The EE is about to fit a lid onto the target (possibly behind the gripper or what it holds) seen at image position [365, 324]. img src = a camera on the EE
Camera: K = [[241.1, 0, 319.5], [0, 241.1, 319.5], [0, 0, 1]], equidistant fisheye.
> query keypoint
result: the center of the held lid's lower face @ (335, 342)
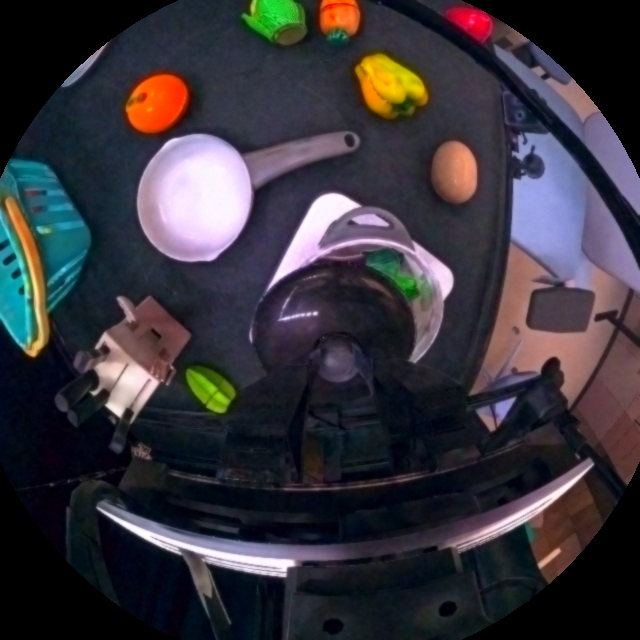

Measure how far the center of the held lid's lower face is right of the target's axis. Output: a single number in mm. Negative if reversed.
-23.2
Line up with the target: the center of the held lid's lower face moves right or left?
right
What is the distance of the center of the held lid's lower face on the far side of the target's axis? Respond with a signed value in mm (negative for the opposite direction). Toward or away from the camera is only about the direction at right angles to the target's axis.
+7.3
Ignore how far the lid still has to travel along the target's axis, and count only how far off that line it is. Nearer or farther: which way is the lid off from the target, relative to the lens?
Farther
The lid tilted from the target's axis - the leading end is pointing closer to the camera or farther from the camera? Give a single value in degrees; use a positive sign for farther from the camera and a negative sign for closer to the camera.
+2
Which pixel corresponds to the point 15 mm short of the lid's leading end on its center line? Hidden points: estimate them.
(336, 355)
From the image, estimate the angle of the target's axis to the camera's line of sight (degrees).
34
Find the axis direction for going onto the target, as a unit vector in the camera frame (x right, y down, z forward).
[-0.01, -0.51, 0.86]
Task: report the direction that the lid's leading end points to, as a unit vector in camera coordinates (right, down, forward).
[0.01, -0.48, 0.88]
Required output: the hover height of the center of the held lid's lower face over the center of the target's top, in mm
2.7
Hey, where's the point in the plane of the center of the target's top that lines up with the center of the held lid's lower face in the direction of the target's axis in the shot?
(334, 340)
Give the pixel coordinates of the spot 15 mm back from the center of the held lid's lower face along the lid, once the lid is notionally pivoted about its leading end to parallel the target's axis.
(336, 356)
